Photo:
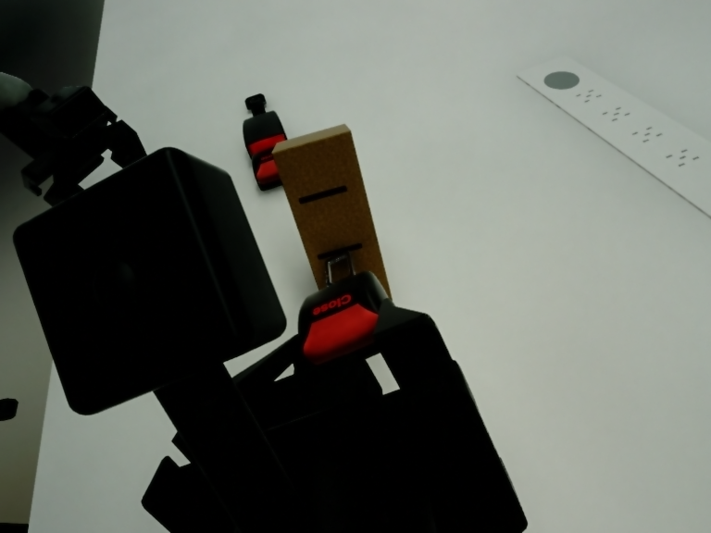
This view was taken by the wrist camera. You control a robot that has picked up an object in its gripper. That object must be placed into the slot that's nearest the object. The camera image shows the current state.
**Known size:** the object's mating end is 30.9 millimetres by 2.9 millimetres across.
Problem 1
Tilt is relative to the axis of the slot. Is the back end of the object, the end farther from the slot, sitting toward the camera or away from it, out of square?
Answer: Away from it
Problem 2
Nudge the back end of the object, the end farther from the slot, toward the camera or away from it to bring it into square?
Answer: Toward the camera
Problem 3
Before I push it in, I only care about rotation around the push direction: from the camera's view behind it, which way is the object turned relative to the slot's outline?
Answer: Counterclockwise
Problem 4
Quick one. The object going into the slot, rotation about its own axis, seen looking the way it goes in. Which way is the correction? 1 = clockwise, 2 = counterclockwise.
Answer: 1
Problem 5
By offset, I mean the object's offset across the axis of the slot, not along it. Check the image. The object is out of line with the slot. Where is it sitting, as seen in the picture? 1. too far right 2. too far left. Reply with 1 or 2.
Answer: 2
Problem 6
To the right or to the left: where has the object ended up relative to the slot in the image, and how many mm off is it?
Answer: To the left, 2.1 mm
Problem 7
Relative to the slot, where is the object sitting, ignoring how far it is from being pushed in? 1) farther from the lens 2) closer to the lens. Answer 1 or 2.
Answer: 1
